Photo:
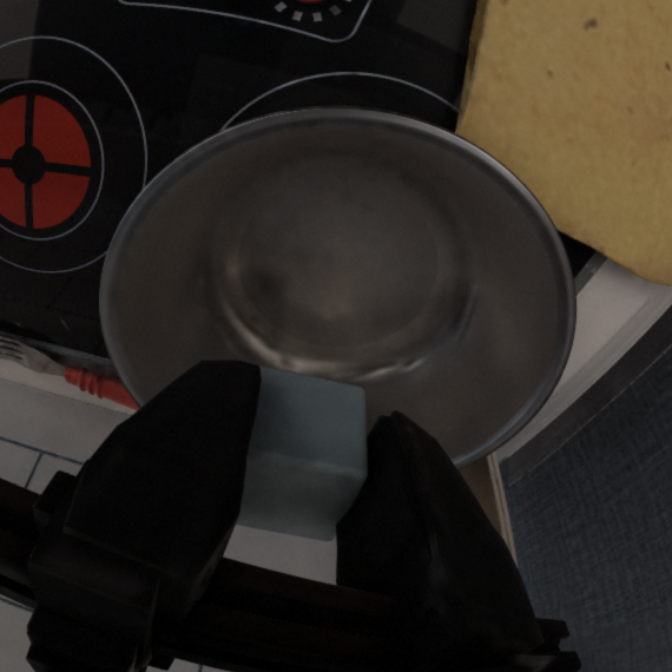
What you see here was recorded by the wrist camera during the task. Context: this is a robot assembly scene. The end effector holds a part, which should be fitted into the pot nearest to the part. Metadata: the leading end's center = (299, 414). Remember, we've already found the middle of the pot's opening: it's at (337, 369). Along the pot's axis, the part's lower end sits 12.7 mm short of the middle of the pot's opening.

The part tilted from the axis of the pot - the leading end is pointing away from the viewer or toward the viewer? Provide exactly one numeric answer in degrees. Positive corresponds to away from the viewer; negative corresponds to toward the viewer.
6.3

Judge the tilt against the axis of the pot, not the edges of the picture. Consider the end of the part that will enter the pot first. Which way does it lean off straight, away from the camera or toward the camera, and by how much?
Away from the camera, 6.3°

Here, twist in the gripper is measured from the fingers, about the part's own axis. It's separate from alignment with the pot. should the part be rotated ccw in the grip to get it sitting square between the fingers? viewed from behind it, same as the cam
no

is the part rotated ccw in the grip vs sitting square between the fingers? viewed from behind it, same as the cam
yes

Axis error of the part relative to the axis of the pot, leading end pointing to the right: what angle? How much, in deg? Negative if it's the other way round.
0.8

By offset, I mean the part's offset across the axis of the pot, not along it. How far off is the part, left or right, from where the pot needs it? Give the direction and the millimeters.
8.1 mm left

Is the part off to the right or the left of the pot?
It's off to the left.

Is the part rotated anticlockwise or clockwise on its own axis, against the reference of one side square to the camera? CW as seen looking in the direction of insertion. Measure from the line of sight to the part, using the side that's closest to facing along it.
Clockwise

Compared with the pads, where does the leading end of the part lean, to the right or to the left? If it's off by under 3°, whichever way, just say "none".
none

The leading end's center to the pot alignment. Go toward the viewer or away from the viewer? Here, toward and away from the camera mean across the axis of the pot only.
Toward

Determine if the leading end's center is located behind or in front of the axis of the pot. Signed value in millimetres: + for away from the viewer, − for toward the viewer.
3.0
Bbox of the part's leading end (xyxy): [242, 361, 366, 459]
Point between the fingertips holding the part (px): (302, 432)
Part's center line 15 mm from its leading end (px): (292, 465)
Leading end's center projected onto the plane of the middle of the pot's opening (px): (303, 375)
